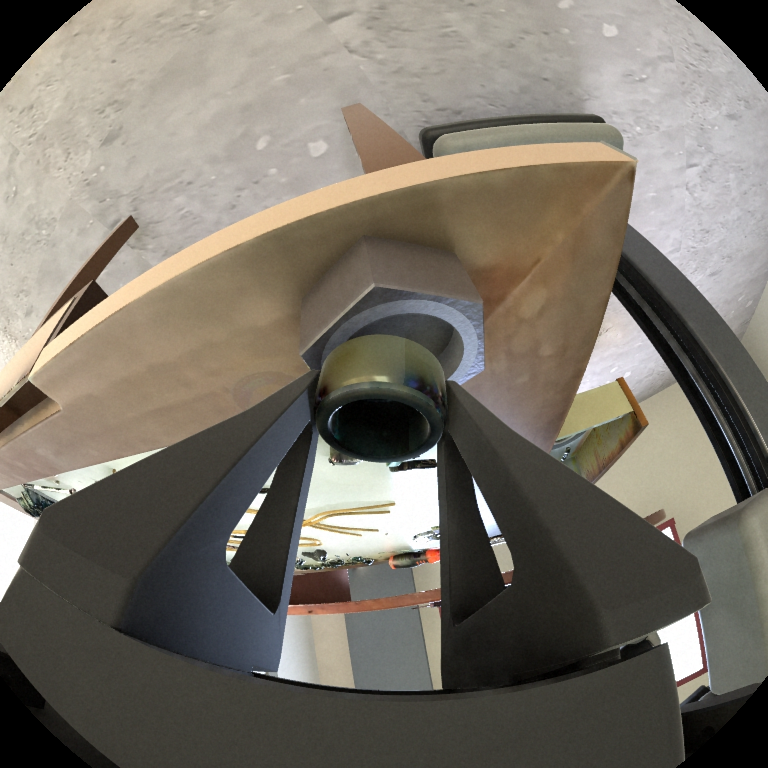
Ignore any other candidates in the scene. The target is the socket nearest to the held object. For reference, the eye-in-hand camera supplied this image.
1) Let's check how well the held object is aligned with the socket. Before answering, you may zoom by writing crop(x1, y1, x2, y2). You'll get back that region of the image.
crop(190, 160, 530, 500)
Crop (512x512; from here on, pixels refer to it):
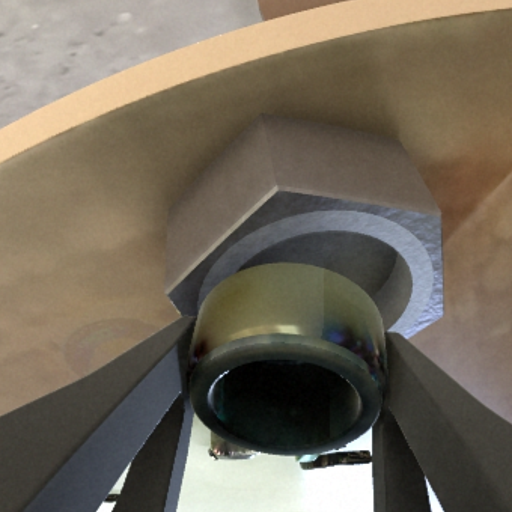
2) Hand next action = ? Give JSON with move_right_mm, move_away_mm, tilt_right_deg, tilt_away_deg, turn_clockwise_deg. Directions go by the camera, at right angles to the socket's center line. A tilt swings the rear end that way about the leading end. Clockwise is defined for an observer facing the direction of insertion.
{"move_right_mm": 6.4, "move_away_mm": -1.1, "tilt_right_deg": 10, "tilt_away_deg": 8, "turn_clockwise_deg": 0}
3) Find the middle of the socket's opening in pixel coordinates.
(318, 305)
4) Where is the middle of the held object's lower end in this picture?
(289, 332)
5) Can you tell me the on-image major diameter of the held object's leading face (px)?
185
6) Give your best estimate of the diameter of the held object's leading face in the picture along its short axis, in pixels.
130
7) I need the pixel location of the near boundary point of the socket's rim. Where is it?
(306, 233)
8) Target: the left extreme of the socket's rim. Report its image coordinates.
(223, 325)
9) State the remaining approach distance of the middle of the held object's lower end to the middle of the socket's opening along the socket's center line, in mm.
4.3 mm
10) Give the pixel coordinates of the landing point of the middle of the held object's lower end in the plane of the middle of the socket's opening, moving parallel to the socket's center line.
(286, 315)
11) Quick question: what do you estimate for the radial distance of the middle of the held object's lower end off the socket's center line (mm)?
6.5
